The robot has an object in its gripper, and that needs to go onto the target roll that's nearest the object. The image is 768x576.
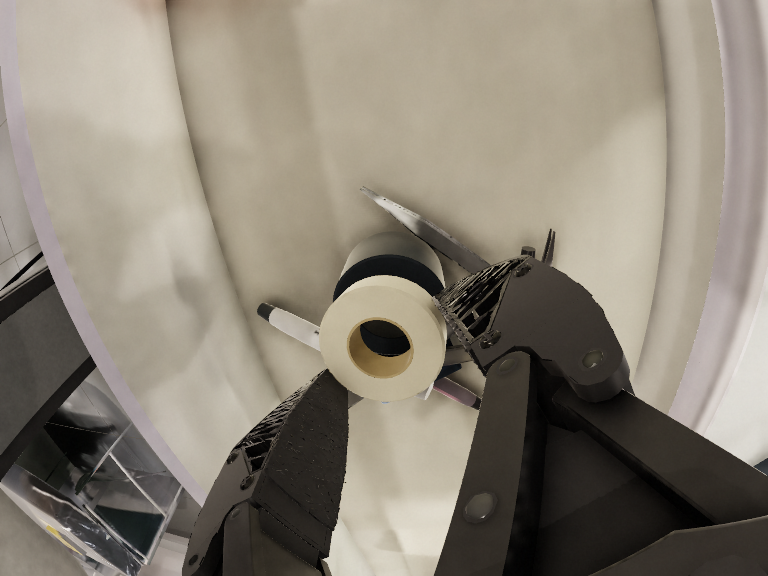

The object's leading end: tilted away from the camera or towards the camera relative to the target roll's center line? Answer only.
away

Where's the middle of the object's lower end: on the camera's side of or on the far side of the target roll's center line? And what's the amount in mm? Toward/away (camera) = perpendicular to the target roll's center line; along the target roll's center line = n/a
camera's side, 3.5 mm
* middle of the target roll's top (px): (389, 309)
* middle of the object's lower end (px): (387, 331)
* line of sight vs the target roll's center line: 30°
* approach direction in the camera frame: [0.07, -0.45, 0.89]
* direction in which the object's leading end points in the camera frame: [0.19, -0.28, 0.94]
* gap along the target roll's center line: 23.5 mm
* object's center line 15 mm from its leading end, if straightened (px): (385, 354)
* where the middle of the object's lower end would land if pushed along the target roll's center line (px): (390, 303)
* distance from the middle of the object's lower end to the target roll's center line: 3.5 mm
